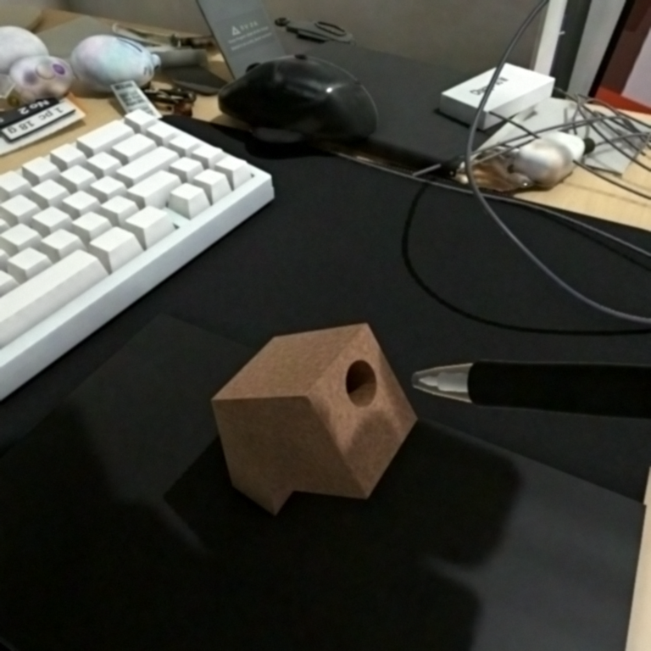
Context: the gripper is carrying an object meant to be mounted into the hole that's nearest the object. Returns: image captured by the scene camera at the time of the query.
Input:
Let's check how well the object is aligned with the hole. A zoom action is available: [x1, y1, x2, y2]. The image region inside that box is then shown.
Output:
[320, 240, 570, 490]
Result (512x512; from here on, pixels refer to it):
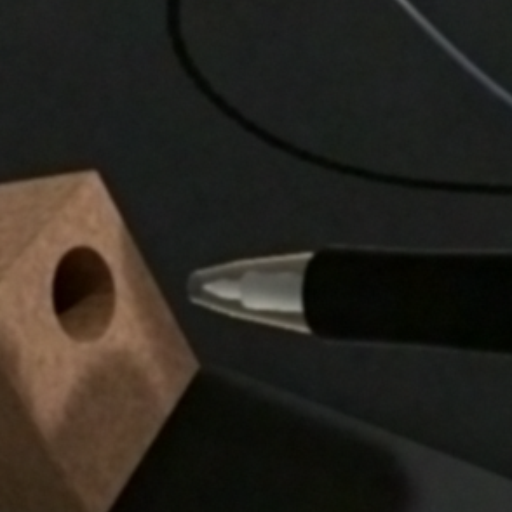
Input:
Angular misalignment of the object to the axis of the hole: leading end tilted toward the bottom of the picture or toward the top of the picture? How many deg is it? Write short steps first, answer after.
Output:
Leading end at [194, 286]
30 mm back along its center line: [432, 299]
If it were straight, that would be at [423, 272]
The difference has a component of 27.0 px toward the bottom of the picture
At about 9.24 px/mm, that's 27.0 / 9.24 = 2.9 mm
Its tail end leans asin(2.9 / 30) = 6° that way, so its leading end points toward the top of the picture
Final answer: 6 degrees up
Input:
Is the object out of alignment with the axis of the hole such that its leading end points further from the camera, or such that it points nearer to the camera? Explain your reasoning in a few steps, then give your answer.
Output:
If it were straight, the object would be seen about 55° from end-on
It's seen about 59° from end-on
Its tail end leans 59 - 55 = 4° further from the camera, so its leading end points nearer to the camera
Final answer: nearer
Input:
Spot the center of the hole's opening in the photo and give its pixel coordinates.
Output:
[84, 294]
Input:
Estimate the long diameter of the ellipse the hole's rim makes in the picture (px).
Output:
100
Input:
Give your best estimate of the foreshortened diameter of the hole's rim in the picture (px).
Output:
64
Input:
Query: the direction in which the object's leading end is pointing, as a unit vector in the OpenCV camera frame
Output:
[-0.77, 0.01, 0.64]
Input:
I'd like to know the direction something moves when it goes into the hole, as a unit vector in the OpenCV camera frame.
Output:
[-0.72, 0.11, 0.68]
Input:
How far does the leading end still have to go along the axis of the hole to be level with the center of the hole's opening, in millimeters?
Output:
18.3 mm
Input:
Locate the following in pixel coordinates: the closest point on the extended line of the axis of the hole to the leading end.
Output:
[195, 288]
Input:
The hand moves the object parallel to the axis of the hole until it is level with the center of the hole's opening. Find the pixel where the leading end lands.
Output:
[83, 293]
